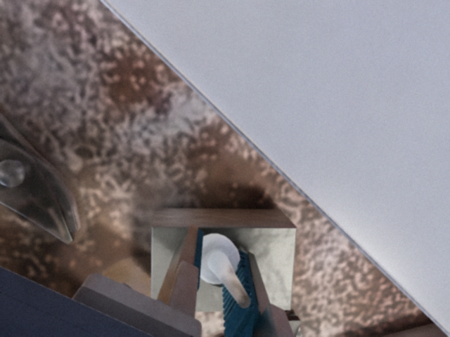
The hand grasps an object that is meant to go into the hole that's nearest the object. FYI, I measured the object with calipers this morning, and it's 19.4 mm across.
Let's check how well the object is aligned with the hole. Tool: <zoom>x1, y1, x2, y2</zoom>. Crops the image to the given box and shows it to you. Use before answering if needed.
<zoom>130, 117, 350, 337</zoom>
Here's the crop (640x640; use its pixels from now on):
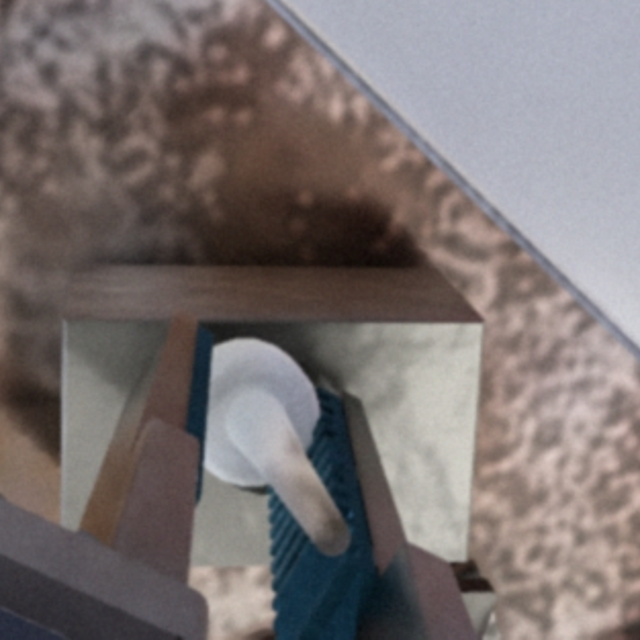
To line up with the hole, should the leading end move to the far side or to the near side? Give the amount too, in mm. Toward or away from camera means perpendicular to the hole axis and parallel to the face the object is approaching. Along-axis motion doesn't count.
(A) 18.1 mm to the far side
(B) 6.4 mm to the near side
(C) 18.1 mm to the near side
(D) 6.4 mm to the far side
D
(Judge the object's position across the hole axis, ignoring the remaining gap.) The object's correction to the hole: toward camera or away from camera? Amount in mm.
Away from camera, 6.4 mm.
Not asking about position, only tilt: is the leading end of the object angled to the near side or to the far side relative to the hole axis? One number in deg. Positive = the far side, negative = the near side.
11.8
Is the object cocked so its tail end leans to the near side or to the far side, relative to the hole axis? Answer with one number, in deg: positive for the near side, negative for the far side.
11.8
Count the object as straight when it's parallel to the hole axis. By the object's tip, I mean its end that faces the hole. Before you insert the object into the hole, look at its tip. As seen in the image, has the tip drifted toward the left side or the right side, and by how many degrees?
The left side, 4.7 degrees
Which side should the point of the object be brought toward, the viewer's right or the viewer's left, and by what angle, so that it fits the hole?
The viewer's right, 4.7°
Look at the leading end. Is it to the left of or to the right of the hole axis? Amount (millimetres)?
3.7 mm left
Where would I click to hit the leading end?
(242, 401)
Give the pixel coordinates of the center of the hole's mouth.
(273, 428)
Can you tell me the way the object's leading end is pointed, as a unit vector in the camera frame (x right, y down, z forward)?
[-0.14, 0.06, 0.99]
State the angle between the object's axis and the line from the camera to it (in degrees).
11.6
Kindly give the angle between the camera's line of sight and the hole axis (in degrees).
24.3
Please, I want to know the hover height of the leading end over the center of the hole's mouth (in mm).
2.3
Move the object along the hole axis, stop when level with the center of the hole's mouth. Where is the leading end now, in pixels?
(241, 396)
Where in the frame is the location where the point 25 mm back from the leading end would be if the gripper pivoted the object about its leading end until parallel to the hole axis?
(257, 476)
